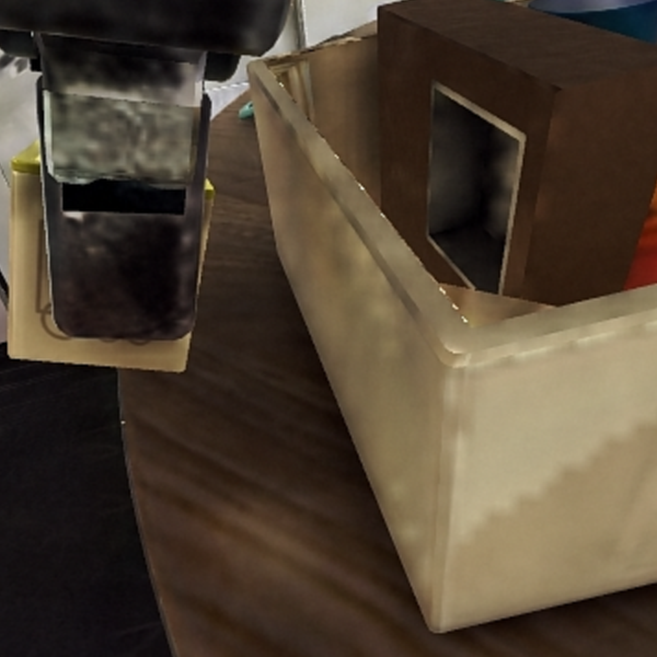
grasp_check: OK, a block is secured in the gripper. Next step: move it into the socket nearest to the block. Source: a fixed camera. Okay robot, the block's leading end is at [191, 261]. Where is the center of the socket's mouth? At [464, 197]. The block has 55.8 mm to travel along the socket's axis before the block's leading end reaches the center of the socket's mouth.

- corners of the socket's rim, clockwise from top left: [434, 87], [520, 141], [495, 311], [428, 234]
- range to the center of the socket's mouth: 12.5 cm
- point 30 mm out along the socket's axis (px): [319, 233]
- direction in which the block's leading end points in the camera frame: [0.97, 0.09, 0.24]
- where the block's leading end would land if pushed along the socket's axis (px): [489, 189]
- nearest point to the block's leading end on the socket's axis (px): [193, 263]

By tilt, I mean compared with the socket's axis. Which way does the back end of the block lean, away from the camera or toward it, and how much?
Toward the camera, 10.8 degrees.

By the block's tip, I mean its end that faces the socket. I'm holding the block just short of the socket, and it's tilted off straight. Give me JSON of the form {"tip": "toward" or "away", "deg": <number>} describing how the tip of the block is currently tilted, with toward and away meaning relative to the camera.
{"tip": "away", "deg": 10.8}

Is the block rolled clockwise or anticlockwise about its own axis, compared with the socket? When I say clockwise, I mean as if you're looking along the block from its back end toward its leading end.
anticlockwise

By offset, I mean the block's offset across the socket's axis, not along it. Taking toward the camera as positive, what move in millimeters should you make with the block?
-11 mm

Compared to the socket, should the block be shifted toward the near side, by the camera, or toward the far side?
Toward the far side, 11 mm.

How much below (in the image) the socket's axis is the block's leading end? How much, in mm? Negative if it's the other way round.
0

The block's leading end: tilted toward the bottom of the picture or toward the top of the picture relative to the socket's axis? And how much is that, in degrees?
20.7° down

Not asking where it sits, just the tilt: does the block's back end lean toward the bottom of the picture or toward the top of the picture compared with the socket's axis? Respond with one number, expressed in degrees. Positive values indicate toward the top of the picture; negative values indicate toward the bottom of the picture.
20.7
